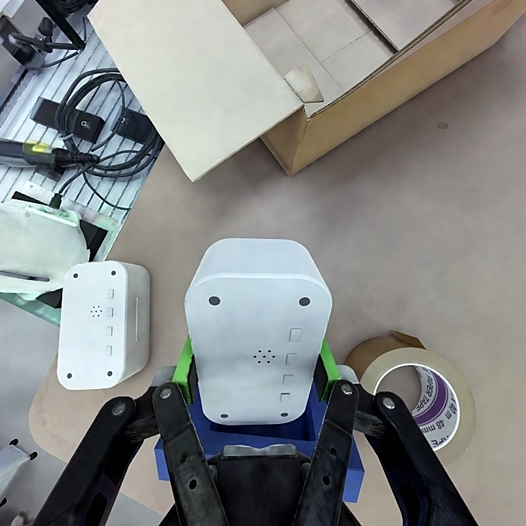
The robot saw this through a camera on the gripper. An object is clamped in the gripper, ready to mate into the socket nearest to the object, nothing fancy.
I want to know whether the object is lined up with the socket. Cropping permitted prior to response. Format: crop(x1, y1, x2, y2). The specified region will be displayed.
crop(140, 190, 460, 510)
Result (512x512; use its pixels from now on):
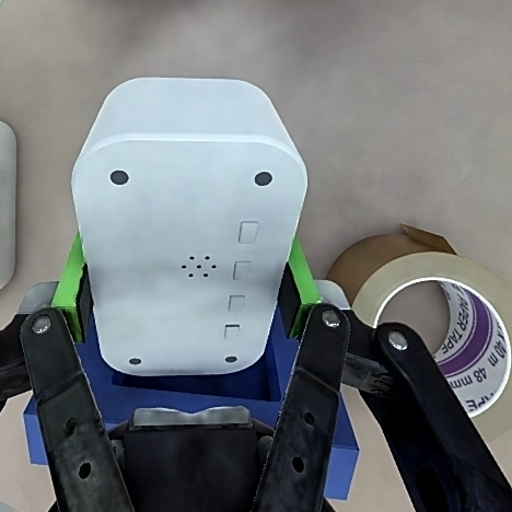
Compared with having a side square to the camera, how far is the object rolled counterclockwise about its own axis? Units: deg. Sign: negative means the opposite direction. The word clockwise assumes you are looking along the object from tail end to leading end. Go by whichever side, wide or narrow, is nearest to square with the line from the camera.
2.6
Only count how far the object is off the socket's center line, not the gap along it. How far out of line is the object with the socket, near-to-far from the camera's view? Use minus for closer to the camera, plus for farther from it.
+1.9 mm
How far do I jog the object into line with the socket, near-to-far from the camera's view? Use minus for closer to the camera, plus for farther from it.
-1.9 mm
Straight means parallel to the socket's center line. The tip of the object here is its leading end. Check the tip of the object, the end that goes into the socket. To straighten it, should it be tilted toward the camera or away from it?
Toward the camera
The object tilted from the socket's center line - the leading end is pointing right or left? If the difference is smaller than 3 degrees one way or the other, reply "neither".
neither
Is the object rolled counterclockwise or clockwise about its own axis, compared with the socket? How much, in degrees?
6.7 degrees counterclockwise
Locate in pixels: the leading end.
[182, 328]
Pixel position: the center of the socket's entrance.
[198, 342]
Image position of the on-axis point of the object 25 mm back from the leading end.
[183, 299]
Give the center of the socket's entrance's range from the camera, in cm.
21.7 cm
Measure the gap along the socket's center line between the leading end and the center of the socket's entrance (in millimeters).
7.4
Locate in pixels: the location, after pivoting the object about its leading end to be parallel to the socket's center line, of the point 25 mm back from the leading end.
[183, 290]
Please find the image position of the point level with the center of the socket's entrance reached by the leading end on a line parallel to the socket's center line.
[182, 338]
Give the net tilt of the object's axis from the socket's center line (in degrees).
12.2
